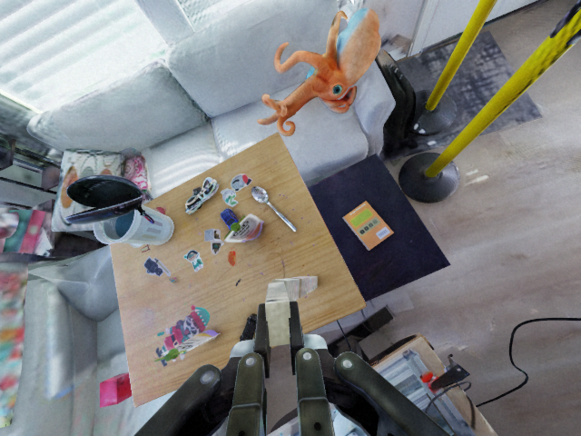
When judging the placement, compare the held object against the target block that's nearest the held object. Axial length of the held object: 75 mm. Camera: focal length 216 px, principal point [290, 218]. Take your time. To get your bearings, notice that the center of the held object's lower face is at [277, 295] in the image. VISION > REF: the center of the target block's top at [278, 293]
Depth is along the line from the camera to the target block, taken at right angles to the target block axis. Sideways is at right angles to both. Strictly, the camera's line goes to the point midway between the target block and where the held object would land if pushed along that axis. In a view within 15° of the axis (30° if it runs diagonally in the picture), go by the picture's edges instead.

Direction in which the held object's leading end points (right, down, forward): [-0.08, 0.12, 0.99]
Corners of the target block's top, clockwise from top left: [271, 279], [286, 280], [284, 307], [269, 305]
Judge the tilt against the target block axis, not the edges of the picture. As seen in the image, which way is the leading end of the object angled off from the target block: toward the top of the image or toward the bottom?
top
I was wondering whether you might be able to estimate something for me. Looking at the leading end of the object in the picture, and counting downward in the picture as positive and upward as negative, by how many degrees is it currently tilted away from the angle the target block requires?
-12°
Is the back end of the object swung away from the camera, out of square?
No
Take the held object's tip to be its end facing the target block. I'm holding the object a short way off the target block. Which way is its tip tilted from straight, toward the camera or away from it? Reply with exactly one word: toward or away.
away
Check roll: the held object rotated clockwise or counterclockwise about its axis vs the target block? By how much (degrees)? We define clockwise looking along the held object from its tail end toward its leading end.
Counterclockwise, 8 degrees
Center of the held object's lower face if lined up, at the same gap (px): [276, 293]
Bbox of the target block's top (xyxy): [269, 279, 286, 307]
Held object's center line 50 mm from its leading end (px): [278, 312]
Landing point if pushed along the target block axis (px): [279, 294]
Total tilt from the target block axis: 19 degrees
